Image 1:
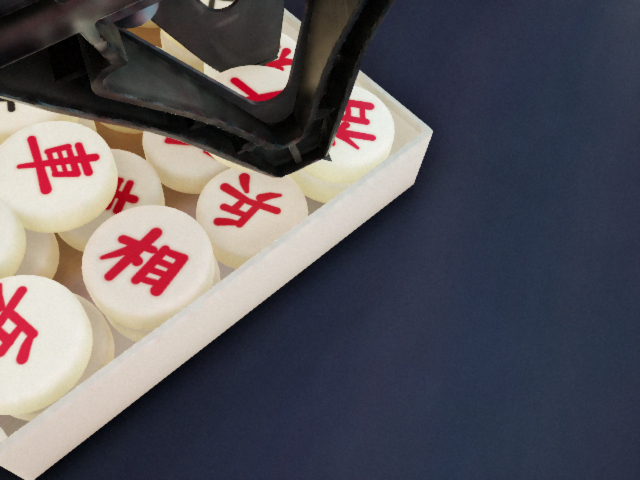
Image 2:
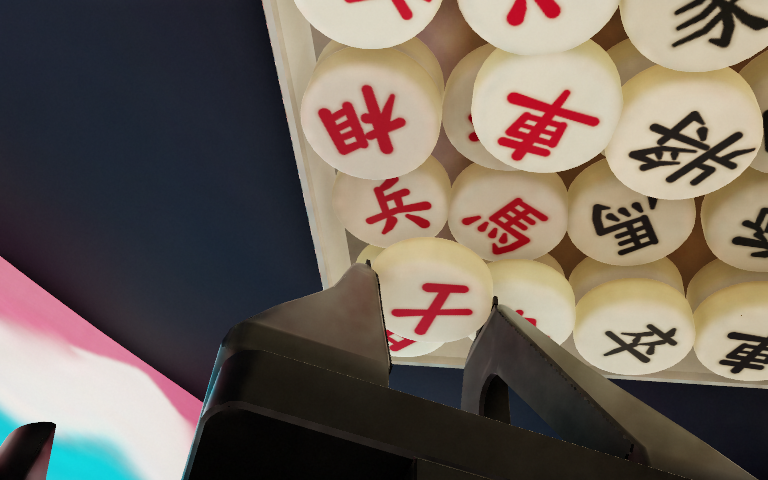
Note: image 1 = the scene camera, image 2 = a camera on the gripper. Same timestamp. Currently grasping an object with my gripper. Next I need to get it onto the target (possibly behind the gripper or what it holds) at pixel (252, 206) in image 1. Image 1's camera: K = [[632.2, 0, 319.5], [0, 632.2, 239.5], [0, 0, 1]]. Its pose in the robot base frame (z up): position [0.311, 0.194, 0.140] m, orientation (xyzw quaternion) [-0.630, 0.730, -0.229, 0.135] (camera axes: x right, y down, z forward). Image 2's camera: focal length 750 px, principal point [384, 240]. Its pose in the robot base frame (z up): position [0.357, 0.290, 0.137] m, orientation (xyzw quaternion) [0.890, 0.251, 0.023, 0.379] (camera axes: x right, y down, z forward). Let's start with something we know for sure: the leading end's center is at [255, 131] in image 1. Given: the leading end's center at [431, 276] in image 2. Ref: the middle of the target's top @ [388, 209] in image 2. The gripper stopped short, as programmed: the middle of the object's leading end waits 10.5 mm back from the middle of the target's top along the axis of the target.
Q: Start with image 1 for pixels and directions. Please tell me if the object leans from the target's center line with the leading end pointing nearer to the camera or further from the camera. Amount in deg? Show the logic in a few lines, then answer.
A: Leading end at [255, 131]
10 mm back along its center line: [256, 100]
If it were straight, that would be at [256, 101]
The difference has a component of 1.2 px further from the camera
At about 3.44 px/mm, that's 1.2 / 3.44 = 0.3 mm
Its rear end leans asin(0.3 / 10) = 2° that way, so its leading end points nearer to the camera
=> 2° nearer
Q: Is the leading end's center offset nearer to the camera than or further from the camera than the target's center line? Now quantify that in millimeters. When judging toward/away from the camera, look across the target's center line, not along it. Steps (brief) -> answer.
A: Image 1: leading end at [255, 131], target at [252, 206]
Image 2: leading end at [431, 276], target at [388, 209]
Let g be the gap along the axis, d the offset away from image 1's camera, and s the offset to the right in image 1
s ≈ 0.7 mm
In image 1 it looks 17.4 mm out along the axis: 0.55 g + 0.84 d = 17.4
In image 2 it looks 12.2 mm across the axis (right is positive): 0.9 d - 0.44 s = 12.2
Solving: g = 10.4 mm, d = 13.9 mm
=> 13.9 mm further
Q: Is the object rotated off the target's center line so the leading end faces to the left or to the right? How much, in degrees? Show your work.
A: Leading end at [255, 131]
10 mm back along its center line: [256, 100]
If it were straight, that would be at [256, 101]
The difference has a component of 0.5 px to the right
At about 4.59 px/mm, that's 0.5 / 4.59 = 0.1 mm
Its rear end leans asin(0.1 / 10) = 1° that way, so its leading end points to the left
=> 1° left
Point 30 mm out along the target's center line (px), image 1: [252, 121]
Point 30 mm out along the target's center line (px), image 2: [366, 312]
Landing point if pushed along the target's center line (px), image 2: [436, 242]
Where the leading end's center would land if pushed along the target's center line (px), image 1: [255, 159]
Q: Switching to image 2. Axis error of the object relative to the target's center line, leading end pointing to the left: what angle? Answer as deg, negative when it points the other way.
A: 1
